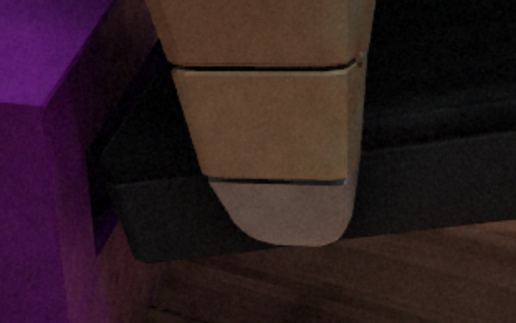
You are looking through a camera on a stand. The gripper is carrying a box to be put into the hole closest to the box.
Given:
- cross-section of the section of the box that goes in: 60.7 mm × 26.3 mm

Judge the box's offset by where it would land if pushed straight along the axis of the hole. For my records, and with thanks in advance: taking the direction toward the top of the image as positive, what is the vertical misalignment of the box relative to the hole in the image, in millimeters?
-2.5 mm
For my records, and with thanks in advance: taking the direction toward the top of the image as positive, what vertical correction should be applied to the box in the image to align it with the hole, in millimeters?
+2.5 mm
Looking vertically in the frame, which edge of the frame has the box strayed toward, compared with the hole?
The bottom edge
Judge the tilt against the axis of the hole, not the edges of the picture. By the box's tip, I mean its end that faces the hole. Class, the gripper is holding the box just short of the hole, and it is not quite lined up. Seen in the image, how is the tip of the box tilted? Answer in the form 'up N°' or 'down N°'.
down 13°
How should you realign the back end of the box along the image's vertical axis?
Tilt it down
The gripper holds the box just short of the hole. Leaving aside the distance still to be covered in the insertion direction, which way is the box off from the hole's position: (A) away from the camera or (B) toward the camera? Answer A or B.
B
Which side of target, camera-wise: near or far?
Near.
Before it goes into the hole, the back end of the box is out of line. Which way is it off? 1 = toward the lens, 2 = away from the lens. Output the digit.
1
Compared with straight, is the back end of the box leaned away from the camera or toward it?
Toward the camera
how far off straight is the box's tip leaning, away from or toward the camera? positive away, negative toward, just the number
+9°
